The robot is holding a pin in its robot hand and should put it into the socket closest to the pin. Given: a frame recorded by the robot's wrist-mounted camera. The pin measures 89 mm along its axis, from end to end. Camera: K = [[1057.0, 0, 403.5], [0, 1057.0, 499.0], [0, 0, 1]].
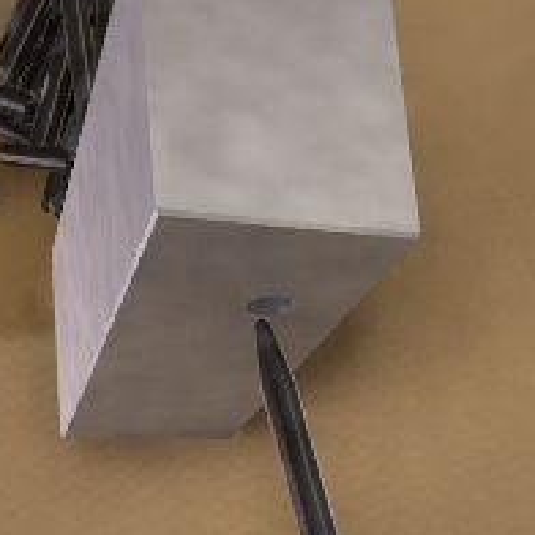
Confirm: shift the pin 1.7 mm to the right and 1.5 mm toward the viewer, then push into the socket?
Not yet. Tilt the pin's rear end 10° to the left and 5° toward the viewer, pivoting on its leading end. Then make that move, and guide it straight in.
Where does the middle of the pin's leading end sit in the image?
(260, 320)
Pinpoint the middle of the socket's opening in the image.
(271, 306)
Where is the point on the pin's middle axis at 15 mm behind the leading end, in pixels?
(288, 424)
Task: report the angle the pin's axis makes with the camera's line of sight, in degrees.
73
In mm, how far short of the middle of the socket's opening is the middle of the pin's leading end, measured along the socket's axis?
1.3 mm
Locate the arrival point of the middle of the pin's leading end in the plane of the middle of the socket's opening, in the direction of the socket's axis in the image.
(259, 311)
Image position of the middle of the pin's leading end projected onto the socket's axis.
(272, 315)
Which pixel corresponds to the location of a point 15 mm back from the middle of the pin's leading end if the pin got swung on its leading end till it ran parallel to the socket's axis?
(269, 425)
